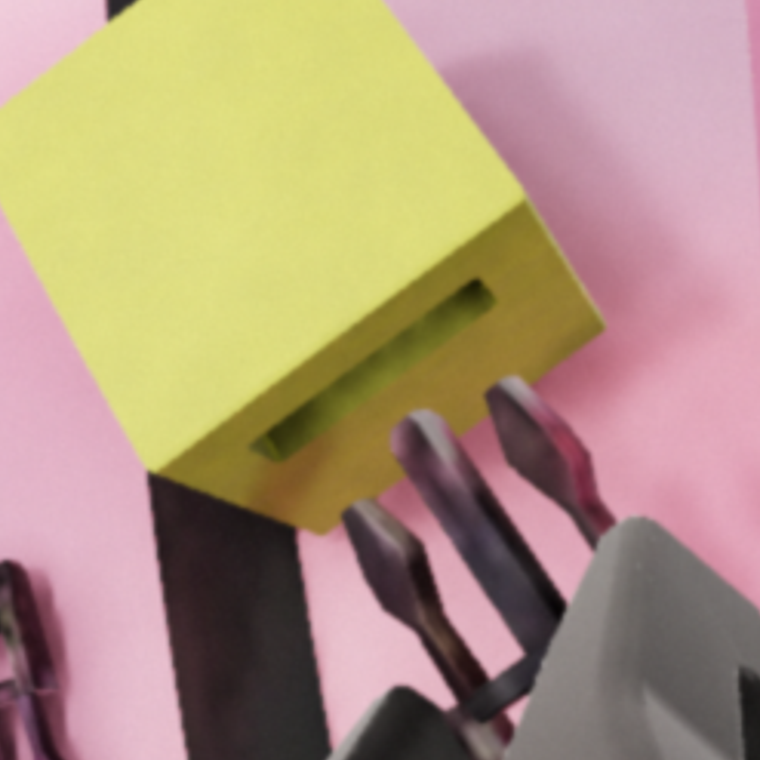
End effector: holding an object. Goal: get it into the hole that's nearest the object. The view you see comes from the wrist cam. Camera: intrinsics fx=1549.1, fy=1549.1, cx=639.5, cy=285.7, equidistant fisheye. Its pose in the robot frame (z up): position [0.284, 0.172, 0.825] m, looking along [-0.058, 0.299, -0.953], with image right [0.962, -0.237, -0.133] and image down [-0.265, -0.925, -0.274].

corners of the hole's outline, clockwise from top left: [244, 447], [477, 275], [499, 302], [279, 464]
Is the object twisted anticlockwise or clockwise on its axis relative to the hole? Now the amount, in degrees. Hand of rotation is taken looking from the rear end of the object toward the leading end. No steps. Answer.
20.5° anticlockwise
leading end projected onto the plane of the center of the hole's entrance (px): [344, 324]
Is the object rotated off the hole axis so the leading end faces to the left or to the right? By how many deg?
1.0° right
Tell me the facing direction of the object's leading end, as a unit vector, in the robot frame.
[-0.35, 0.94, 0.07]
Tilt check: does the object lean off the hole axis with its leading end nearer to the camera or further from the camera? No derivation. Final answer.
nearer
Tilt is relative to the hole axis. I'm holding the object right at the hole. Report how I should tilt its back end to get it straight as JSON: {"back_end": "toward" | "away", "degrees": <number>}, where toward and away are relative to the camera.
{"back_end": "toward", "degrees": 4.0}
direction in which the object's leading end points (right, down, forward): [-0.56, -0.79, 0.24]
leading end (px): [408, 420]
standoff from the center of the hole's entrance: 10 mm
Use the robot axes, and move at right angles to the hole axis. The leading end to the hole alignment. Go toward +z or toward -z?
-z
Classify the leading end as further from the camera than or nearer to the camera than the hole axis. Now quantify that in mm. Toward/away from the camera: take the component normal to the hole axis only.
13 mm nearer
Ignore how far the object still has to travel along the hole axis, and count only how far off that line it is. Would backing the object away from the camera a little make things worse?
No
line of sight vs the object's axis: 75.6°
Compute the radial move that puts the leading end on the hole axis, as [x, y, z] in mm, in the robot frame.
[-1.7, -0.7, -12.9]
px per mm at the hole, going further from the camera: 4.0
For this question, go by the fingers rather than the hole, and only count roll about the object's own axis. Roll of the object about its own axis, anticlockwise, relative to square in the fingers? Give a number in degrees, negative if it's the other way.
1.8
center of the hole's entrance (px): [374, 373]
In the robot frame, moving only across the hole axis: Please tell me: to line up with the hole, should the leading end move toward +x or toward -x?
-x
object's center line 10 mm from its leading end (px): [478, 526]
